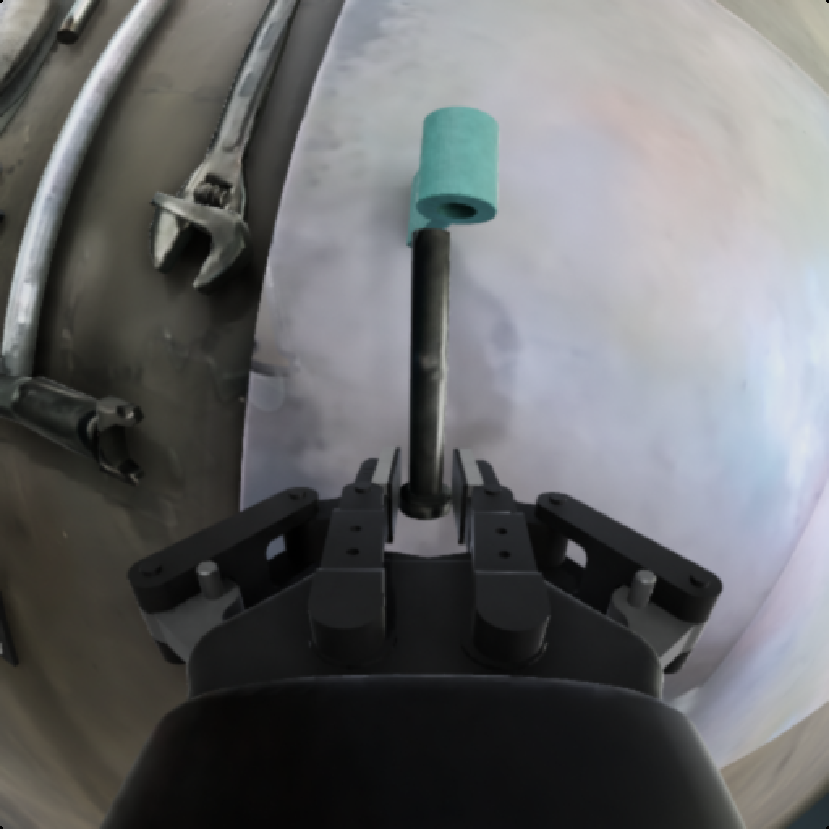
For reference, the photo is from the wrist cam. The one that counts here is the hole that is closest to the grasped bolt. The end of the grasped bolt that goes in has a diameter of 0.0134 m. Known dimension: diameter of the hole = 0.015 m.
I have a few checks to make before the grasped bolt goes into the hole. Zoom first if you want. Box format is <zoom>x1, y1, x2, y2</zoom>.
<zoom>330, 150, 570, 390</zoom>
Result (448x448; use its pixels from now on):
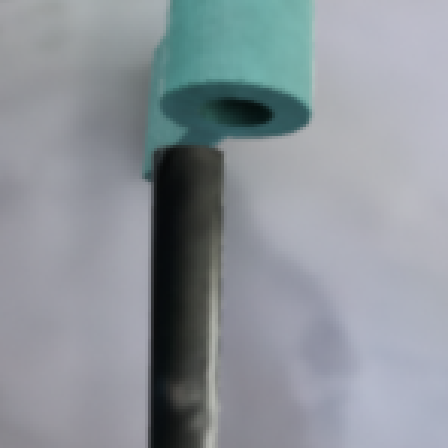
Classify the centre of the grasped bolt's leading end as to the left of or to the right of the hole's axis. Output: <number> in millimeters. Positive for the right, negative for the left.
-8.5
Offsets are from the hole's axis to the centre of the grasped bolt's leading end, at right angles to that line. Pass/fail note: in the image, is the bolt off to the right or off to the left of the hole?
Off to the left
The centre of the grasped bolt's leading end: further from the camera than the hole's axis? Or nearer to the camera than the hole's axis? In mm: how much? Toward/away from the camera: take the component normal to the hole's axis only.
Nearer, 5.7 mm
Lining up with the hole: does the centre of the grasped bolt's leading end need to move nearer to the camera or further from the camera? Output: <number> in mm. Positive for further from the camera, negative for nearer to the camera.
5.7
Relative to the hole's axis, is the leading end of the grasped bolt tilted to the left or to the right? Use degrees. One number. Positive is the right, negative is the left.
-3.0
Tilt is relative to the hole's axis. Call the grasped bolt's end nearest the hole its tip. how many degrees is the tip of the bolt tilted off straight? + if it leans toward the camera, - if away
+9.9°
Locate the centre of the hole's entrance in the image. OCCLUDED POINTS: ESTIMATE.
[235, 113]
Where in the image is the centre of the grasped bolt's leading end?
[188, 150]
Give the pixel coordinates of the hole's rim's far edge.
[234, 126]
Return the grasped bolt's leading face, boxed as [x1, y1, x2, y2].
[152, 144, 224, 156]
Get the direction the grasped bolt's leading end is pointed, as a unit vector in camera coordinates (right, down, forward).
[0.01, -0.96, -0.29]
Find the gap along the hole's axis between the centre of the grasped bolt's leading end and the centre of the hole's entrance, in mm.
10.9 mm
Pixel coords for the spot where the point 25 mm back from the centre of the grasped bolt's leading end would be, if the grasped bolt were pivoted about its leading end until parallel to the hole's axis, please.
[179, 278]
